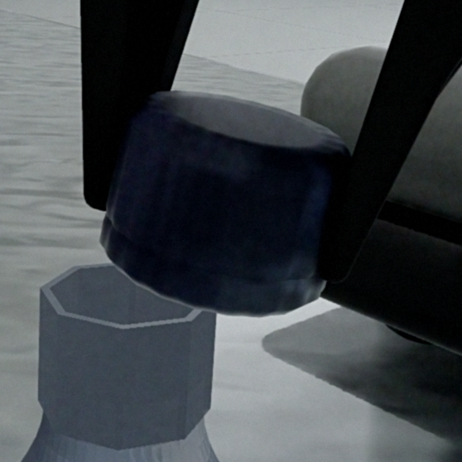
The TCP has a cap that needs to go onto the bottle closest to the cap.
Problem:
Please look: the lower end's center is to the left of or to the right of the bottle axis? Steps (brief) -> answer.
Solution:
Lower end at [209, 270], bottle at [129, 291]
Gap along the axis ≈ 9.9 mm
Pushed straight on, it lands at [205, 330]
Its miss has a component of 78.5 px right
Scale that way ≈ 6.24 px/mm
Offset = 78.5 / 6.24 = 12.6 mm
Answer: Right

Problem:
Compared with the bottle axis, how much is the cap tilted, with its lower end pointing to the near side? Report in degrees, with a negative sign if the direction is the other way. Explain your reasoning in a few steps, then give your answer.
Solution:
Lower end at [209, 270]
20 mm back along its center line: [239, 146]
If it were straight, that would be at [217, 142]
The difference has a component of 0.7 px to the near side
At about 1.67 px/mm, that's 0.7 / 1.67 = 0.4 mm
Its tail end leans asin(0.4 / 20) = 1° that way, so its lower end points to the far side
Answer: -1

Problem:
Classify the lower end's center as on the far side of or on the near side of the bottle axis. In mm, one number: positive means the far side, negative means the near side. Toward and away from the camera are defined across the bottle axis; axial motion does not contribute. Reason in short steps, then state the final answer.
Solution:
Lower end at [209, 270], bottle at [129, 291]
Gap along the axis ≈ 9.9 mm
Pushed straight on, it lands at [205, 330]
Its miss has a component of 35.3 px to the near side
Scale that way ≈ 2.51 px/mm
Offset = 35.3 / 2.51 = 14.1 mm
Answer: -14.1

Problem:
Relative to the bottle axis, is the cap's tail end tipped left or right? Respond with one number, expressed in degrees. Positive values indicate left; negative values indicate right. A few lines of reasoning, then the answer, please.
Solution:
Lower end at [209, 270]
20 mm back along its center line: [239, 146]
If it were straight, that would be at [217, 142]
The difference has a component of 21.7 px right
At about 6.82 px/mm, that's 21.7 / 6.82 = 3.2 mm
Its tail end leans asin(3.2 / 20) = 9° that way, so its lower end points left
Answer: -9

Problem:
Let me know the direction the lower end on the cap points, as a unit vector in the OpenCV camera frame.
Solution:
[-0.22, 0.94, 0.25]

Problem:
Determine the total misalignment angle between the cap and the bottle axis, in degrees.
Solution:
9 degrees
